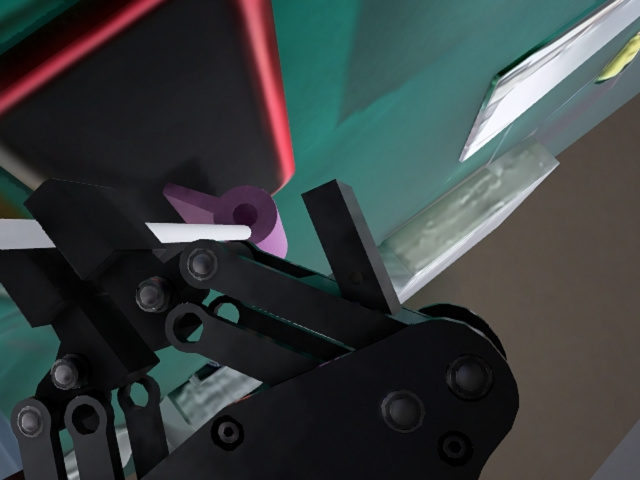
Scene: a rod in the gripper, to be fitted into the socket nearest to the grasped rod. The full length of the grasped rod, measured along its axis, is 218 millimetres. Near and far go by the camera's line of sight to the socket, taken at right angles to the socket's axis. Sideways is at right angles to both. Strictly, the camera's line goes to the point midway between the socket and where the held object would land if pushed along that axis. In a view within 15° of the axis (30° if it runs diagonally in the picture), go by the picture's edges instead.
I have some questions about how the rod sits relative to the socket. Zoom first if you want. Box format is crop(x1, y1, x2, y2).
crop(190, 170, 310, 290)
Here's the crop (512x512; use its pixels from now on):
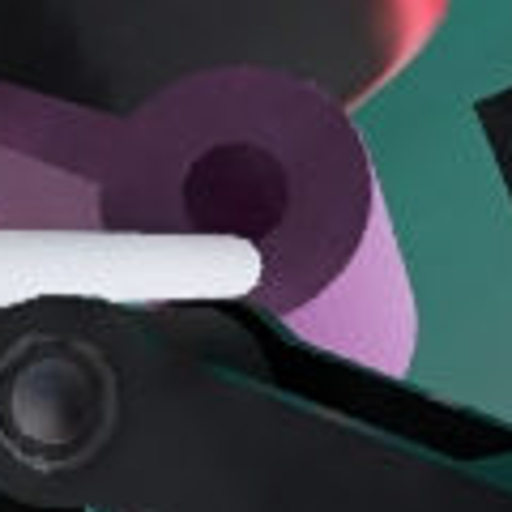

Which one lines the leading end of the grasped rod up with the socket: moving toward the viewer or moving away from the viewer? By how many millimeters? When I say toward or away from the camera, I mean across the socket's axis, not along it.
Away, 6.0 mm

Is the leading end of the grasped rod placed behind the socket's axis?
No

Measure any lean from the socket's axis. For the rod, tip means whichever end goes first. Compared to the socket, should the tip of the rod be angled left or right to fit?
Left.

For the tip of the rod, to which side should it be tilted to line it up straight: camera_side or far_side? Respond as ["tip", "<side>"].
["tip", "camera_side"]

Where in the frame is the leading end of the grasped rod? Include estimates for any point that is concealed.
[235, 266]

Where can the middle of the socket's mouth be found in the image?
[236, 193]

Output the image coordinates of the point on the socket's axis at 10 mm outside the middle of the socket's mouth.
[217, 154]

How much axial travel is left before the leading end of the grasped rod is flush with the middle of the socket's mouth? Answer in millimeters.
1.6 mm

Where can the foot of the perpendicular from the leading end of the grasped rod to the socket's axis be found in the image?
[233, 187]

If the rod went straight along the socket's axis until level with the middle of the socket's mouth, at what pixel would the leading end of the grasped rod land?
[238, 272]

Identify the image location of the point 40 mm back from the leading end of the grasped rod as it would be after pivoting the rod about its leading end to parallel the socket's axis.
[144, 94]
